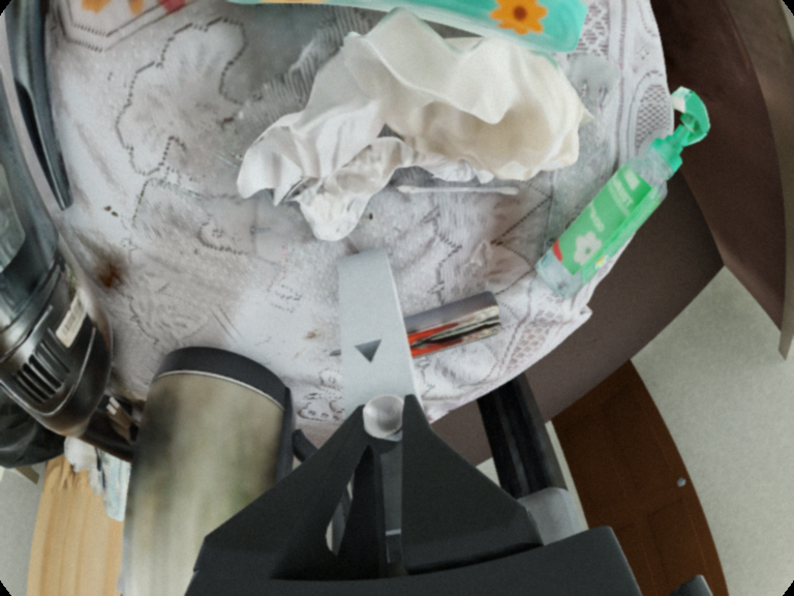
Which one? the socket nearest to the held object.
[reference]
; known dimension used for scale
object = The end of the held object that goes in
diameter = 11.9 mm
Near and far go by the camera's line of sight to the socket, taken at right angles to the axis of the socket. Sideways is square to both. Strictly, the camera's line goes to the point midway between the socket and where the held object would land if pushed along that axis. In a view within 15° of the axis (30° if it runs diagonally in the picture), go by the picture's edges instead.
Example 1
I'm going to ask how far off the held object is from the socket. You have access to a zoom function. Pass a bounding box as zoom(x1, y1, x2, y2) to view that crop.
zoom(310, 330, 460, 480)
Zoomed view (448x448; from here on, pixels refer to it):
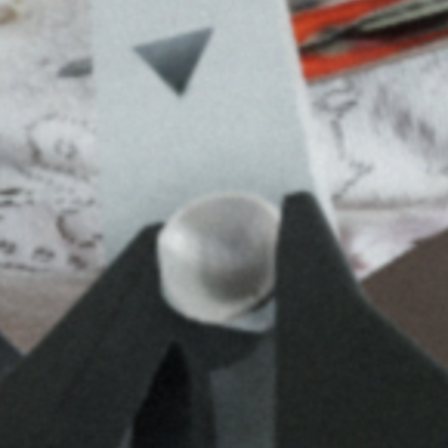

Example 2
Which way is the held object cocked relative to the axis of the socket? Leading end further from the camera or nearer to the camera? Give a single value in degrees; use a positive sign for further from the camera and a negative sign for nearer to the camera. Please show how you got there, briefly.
Leading end at (259, 310)
10 mm back along its center line: (241, 282)
If it were straight, that would be at (242, 278)
The difference has a component of 3.0 px nearer to the camera
At about 7.52 px/mm, that's 3.0 / 7.52 = 0.4 mm
Its rear end leans asin(0.4 / 10) = 2° that way, so its leading end points further from the camera
Answer: 2

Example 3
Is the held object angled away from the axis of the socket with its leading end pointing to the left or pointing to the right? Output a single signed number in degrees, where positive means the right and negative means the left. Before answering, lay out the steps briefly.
Leading end at (259, 310)
10 mm back along its center line: (241, 282)
If it were straight, that would be at (242, 278)
The difference has a component of 2.0 px to the left
At about 8.55 px/mm, that's 2.0 / 8.55 = 0.2 mm
Its rear end leans asin(0.2 / 10) = 1° that way, so its leading end points to the right
Answer: 1

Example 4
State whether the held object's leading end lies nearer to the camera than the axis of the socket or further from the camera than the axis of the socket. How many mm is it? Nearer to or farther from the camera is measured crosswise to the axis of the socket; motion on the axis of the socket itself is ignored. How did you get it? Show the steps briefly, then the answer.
Leading end at (259, 310), socket at (208, 312)
Gap along the axis ≈ 0.6 mm
Pushed straight in, it lands at (260, 312)
Its miss has a component of 26.2 px nearer to the camera
Scale that way ≈ 7.01 px/mm
Offset = 26.2 / 7.01 = 3.7 mm
Answer: nearer, 3.7 mm
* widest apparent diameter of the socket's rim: 126 px
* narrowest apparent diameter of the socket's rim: 111 px
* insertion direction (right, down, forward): [0.21, 0.70, 0.68]
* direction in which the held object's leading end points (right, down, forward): [0.21, 0.67, 0.71]
